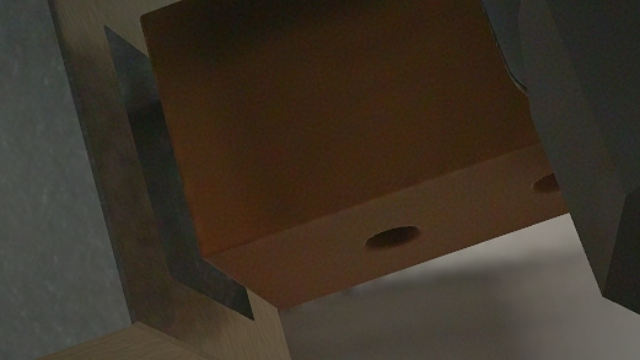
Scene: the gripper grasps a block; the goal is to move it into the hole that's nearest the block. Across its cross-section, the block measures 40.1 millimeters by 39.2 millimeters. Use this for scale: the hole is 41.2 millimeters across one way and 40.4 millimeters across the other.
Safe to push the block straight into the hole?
No. Twist the block 2° counterclockwise, as seen from its back end. Then guide it straight in.
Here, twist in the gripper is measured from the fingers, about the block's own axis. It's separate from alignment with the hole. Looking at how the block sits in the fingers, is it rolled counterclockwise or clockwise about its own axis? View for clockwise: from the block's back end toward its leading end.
Counterclockwise
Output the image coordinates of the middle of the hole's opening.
(181, 177)
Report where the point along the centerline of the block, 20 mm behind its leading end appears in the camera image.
(329, 126)
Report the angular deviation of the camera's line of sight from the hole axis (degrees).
75
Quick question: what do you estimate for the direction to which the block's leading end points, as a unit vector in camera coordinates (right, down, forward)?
[-0.93, 0.32, 0.18]
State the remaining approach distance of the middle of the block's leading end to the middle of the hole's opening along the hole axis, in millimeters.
4.8 mm
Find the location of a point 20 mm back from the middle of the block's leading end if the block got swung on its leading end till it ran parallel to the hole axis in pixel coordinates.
(328, 126)
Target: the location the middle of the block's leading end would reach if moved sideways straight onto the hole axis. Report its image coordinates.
(209, 167)
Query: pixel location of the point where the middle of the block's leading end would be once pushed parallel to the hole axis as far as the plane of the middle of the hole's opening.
(182, 178)
